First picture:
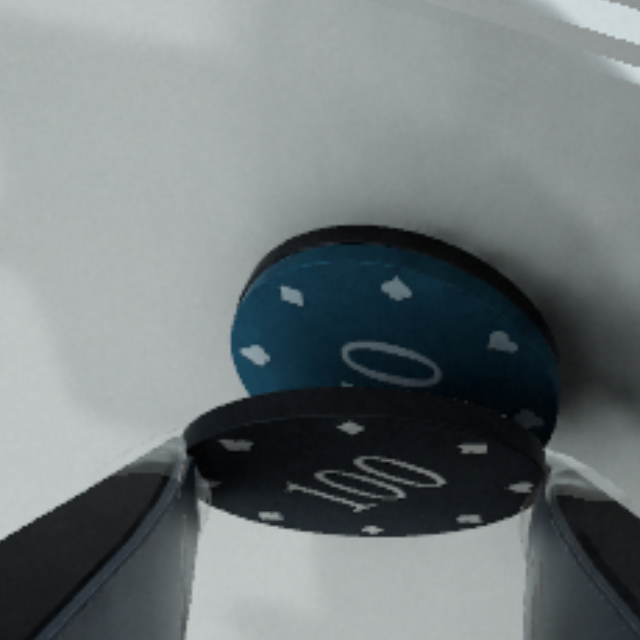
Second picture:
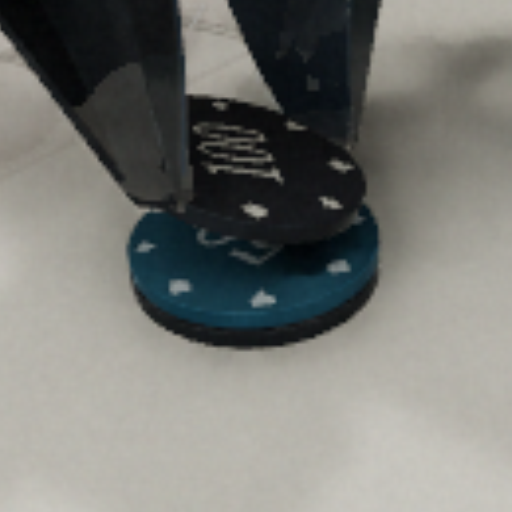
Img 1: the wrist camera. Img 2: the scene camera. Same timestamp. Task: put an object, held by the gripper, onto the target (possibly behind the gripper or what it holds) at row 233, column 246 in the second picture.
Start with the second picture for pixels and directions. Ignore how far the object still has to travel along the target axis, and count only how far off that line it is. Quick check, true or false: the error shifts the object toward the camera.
False

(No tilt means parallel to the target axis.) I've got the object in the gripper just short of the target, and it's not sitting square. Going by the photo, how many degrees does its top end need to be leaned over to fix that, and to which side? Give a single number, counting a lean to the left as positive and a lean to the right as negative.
20°

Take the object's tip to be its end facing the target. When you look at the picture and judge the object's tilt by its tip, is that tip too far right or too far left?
The tip is too far left.

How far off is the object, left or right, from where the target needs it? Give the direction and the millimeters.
1 mm left

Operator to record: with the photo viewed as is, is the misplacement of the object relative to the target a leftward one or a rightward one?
Leftward
